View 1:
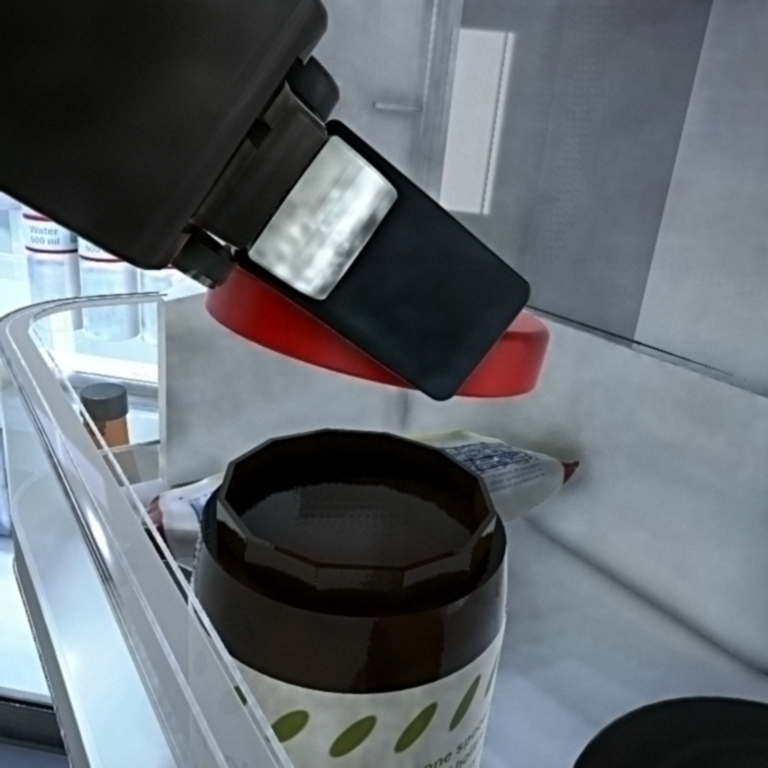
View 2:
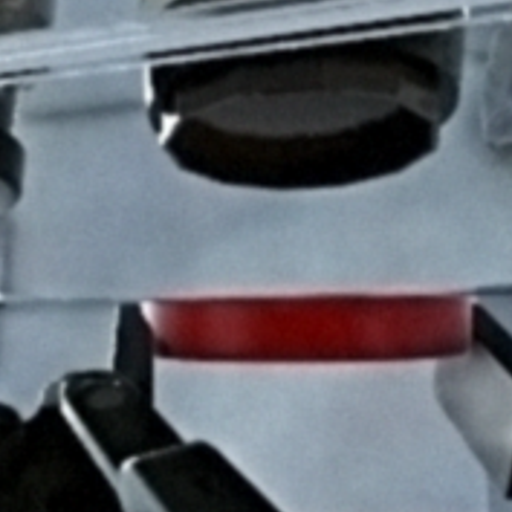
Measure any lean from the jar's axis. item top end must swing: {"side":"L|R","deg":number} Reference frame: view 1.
{"side":"L","deg":8}

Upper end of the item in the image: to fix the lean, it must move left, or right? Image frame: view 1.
left

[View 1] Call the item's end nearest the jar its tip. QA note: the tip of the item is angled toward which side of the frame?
Left

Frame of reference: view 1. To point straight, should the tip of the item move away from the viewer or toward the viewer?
away

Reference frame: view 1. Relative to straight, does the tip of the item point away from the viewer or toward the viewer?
toward
